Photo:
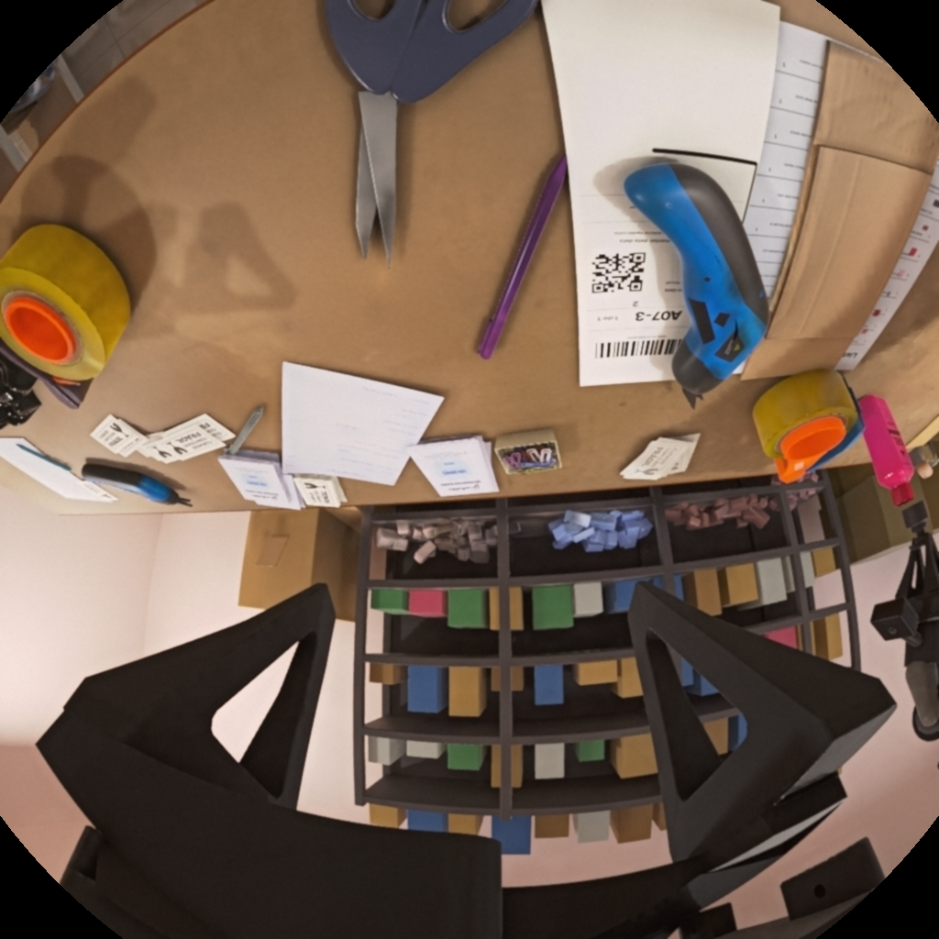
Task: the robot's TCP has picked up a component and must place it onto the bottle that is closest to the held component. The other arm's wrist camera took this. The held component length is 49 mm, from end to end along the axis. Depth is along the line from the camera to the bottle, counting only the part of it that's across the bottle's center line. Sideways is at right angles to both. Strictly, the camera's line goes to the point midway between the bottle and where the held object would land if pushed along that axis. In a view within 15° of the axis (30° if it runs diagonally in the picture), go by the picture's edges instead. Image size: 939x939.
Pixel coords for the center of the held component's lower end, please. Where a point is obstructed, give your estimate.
(912, 505)
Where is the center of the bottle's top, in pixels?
(904, 502)
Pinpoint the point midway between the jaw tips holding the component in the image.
(922, 535)
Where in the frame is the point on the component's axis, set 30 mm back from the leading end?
(919, 529)
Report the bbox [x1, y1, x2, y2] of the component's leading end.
[901, 499, 924, 511]
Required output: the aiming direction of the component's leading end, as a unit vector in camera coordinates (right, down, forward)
[-0.09, -0.90, 0.42]
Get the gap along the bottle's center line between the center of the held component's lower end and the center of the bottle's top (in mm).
5.6 mm
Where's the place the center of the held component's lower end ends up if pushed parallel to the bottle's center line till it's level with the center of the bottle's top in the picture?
(911, 501)
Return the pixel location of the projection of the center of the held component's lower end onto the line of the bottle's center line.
(905, 507)
